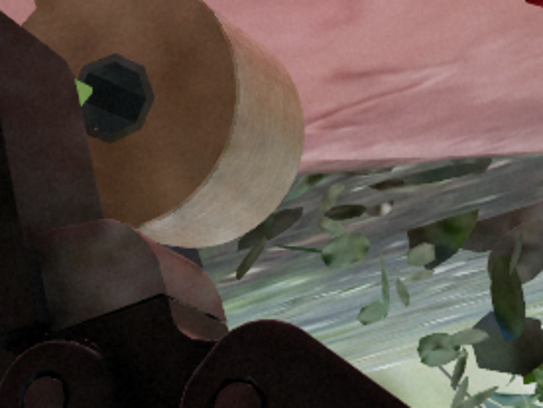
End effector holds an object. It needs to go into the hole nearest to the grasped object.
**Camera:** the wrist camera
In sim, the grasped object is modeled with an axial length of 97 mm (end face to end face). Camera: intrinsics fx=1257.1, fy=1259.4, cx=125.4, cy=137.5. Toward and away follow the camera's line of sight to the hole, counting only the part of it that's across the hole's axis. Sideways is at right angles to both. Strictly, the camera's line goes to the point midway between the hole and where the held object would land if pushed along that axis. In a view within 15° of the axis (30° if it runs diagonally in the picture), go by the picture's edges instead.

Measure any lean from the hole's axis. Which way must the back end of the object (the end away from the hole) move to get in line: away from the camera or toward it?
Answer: Away from the camera
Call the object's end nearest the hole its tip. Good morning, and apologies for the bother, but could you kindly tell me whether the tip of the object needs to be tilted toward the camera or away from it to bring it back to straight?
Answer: Toward
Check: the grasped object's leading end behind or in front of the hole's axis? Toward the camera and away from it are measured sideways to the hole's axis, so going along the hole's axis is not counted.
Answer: In front
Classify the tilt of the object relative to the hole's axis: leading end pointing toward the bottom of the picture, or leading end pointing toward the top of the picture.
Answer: Up
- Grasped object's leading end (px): (89, 90)
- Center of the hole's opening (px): (110, 98)
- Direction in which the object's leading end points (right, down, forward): [0.29, -0.10, 0.95]
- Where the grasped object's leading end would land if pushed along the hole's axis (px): (119, 103)
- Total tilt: 14.7 degrees
